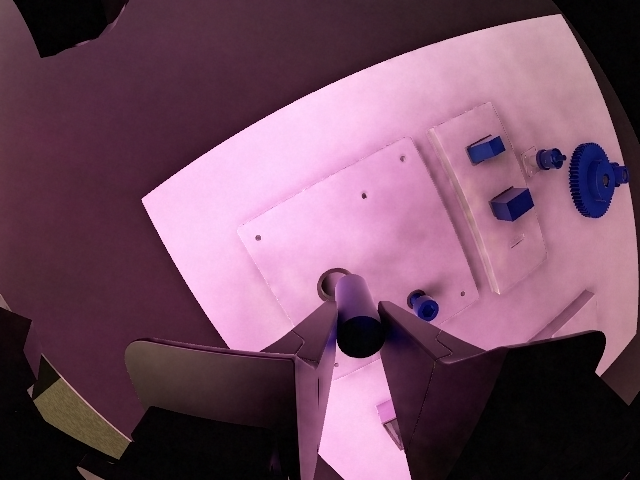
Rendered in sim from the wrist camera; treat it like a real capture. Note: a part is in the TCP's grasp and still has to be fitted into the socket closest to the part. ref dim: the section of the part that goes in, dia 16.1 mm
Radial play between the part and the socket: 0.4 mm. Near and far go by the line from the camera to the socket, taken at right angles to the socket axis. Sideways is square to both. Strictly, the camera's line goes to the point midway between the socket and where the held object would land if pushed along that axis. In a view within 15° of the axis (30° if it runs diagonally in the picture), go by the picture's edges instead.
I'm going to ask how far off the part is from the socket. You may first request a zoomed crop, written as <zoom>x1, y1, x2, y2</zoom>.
<zoom>280, 230, 400, 350</zoom>
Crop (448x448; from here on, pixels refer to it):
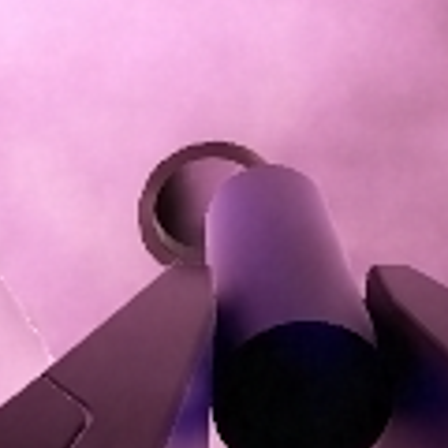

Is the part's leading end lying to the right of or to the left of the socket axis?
Right

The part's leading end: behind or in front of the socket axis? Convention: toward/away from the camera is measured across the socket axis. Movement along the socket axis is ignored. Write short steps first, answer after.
Leading end at [267, 222], socket at [211, 213]
Gap along the axis ≈ 21.2 mm
Pushed straight in, it lands at [247, 177]
Its miss has a component of 20.2 px toward the viewer
Scale that way ≈ 6.38 px/mm
Offset = 20.2 / 6.38 = 3.2 mm
Final answer: In front

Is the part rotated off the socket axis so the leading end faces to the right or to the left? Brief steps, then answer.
Leading end at [267, 222]
30 mm back along its center line: [287, 316]
If it were straight, that would be at [309, 311]
The difference has a component of 21.8 px to the left
At about 9.68 px/mm, that's 21.8 / 9.68 = 2.3 mm
Its rear end leans asin(2.3 / 30) = 4° that way, so its leading end points to the right
Final answer: Right

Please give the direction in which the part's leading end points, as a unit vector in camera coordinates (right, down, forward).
[0.04, -0.16, 0.99]

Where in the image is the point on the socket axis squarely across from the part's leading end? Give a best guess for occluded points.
[226, 262]
